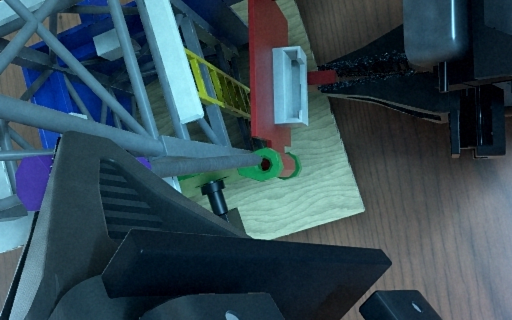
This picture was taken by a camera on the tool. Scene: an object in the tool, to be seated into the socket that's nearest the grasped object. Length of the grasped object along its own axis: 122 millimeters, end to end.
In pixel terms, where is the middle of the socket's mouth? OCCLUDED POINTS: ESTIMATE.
(263, 164)

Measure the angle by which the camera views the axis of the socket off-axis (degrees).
13.2 degrees

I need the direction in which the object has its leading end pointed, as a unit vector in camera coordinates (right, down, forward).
[0.52, -0.06, 0.85]

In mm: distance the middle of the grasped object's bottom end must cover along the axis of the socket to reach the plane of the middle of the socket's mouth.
Hard to tell from nearly end-on: roughly 0 to 25 mm. A side view would help.

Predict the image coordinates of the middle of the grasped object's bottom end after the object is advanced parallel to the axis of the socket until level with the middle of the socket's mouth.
(269, 160)

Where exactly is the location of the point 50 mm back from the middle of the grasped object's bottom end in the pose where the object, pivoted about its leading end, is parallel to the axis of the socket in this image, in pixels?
(229, 155)

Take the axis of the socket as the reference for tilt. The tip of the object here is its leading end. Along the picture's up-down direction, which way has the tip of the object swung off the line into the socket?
Upward

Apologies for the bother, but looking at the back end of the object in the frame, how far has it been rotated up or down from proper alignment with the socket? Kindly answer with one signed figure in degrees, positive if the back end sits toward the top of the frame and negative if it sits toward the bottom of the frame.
-4.6°

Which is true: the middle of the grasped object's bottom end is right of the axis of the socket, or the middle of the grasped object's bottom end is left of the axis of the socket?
Right

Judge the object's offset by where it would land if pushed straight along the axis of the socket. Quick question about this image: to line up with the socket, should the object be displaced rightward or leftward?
It should be displaced leftward.

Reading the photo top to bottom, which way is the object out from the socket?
Toward the top

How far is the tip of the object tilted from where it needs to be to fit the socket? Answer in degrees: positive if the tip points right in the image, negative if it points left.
+17.2°

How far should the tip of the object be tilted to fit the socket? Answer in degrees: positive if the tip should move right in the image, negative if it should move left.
-17.2°
